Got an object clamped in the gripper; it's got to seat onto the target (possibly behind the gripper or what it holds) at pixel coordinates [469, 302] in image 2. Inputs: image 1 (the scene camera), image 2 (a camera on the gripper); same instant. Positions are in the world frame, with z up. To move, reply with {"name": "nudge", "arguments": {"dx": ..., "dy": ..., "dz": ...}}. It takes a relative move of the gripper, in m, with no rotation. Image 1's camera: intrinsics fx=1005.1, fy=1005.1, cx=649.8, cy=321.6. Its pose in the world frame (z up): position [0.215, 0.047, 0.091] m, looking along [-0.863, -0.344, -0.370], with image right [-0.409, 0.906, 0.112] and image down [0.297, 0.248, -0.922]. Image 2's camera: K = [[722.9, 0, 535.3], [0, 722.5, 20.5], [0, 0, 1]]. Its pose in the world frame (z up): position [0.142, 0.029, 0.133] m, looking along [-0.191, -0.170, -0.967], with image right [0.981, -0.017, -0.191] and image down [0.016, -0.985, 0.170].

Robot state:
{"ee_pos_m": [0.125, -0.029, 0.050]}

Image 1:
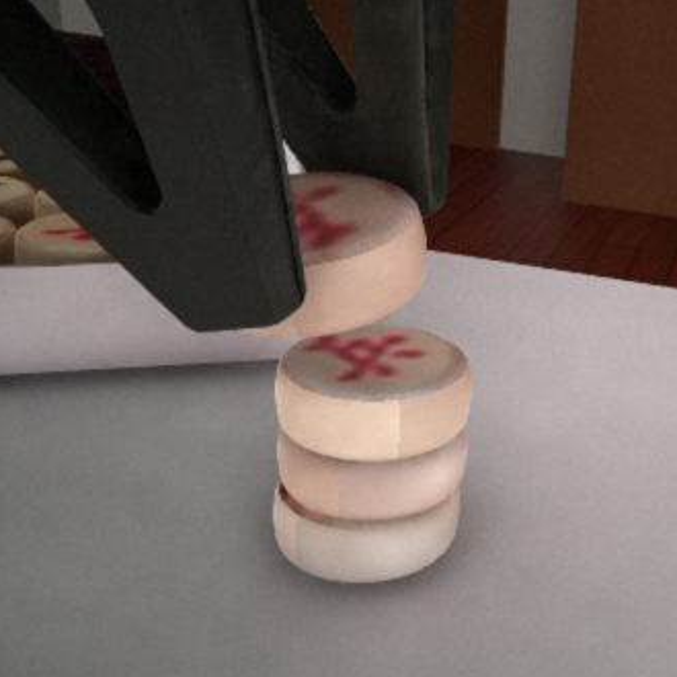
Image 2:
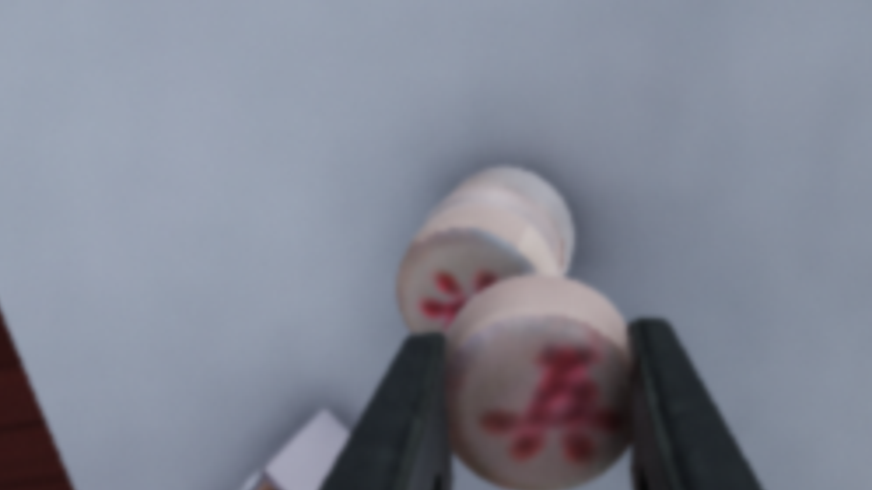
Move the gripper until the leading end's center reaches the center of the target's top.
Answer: {"name": "nudge", "arguments": {"dx": -0.014, "dy": -0.002, "dz": -0.015}}
